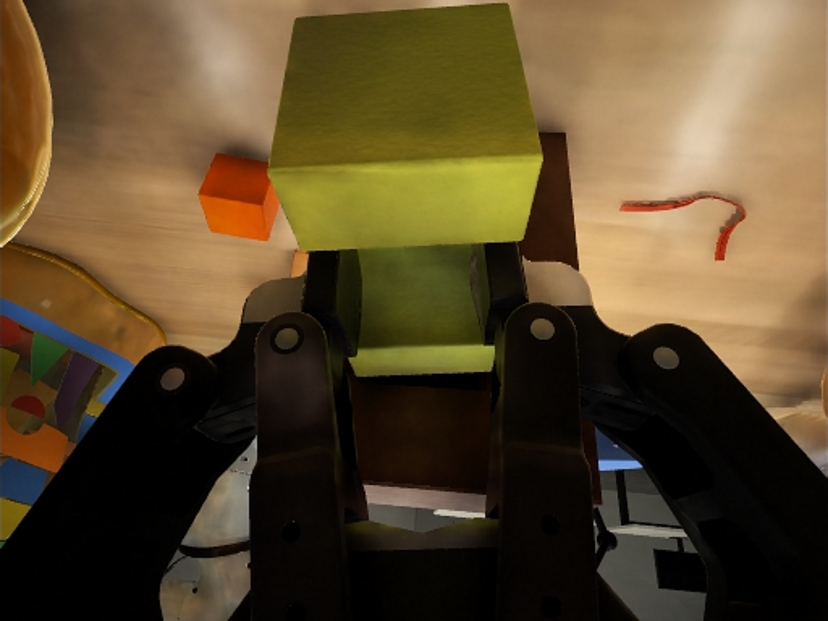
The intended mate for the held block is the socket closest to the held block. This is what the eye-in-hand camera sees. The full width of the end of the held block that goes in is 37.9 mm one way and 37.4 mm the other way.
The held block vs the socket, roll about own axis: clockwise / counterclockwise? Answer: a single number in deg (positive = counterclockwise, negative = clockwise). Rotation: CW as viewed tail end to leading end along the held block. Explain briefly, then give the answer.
Across its leading end, its midline runs from (358, 317) to (485, 311)
Matched to the socket, that would run from (359, 311) to (485, 317)
So it's rolled about 6° counterclockwise
Final answer: 6

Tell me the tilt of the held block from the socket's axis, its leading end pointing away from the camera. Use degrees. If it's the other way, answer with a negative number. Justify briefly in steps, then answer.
If it were straight, the held block would be seen about 28° from end-on
It's seen about 29° from end-on
Its tail end leans 29 - 28 = 1° away from the camera, so its leading end points towards the camera
Final answer: -1

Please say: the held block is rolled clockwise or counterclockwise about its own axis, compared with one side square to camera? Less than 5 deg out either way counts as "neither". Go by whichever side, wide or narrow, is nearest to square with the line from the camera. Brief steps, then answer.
Across its leading end, its midline runs from (358, 317) to (485, 311)
Square to the camera, that would run from (358, 320) to (484, 308)
So it's rolled about 3° clockwise
Final answer: neither

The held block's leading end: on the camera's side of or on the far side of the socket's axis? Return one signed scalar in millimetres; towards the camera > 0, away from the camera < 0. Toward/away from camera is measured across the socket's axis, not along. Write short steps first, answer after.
Leading end at (421, 314), socket at (422, 323)
Gap along the axis ≈ 1.8 mm
Pushed straight in, it lands at (421, 317)
Its miss has a component of 6.2 px away from the camera
Scale that way ≈ 3.0 px/mm
Offset = 6.2 / 3.0 = 2.1 mm
Final answer: -2.1

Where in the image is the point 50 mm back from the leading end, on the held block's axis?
(410, 194)

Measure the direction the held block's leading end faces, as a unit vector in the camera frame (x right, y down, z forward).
[0.06, 0.49, 0.87]
